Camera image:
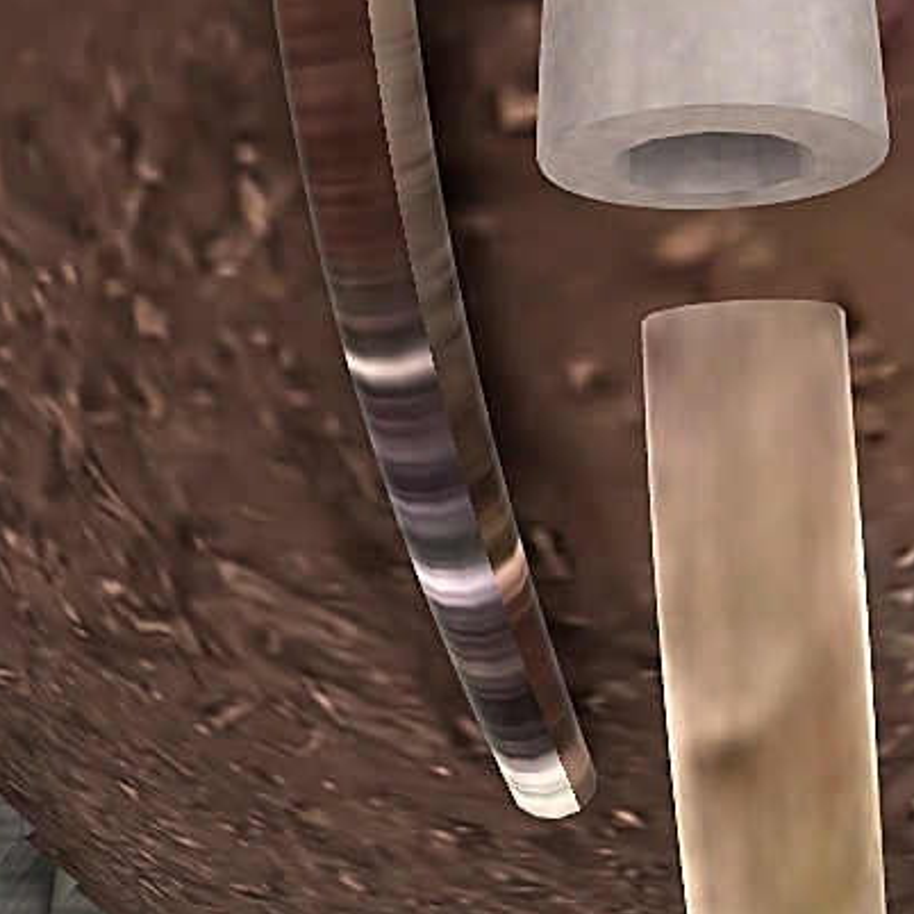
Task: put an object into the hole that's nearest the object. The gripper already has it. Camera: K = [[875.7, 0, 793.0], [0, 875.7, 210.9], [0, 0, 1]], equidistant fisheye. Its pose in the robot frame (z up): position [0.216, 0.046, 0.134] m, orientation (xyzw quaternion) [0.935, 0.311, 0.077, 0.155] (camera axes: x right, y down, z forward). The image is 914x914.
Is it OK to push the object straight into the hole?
Not yet. Move the object 2.1 mm left. Then guide it straight in.
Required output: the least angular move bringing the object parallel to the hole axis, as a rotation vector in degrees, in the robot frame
[2, 1, 0]
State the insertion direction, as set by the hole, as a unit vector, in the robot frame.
[-0.53, 0.64, -0.55]
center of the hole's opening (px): (713, 166)
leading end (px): (743, 317)
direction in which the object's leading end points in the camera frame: [-0.07, -0.96, 0.27]
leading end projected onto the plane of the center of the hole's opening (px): (736, 166)
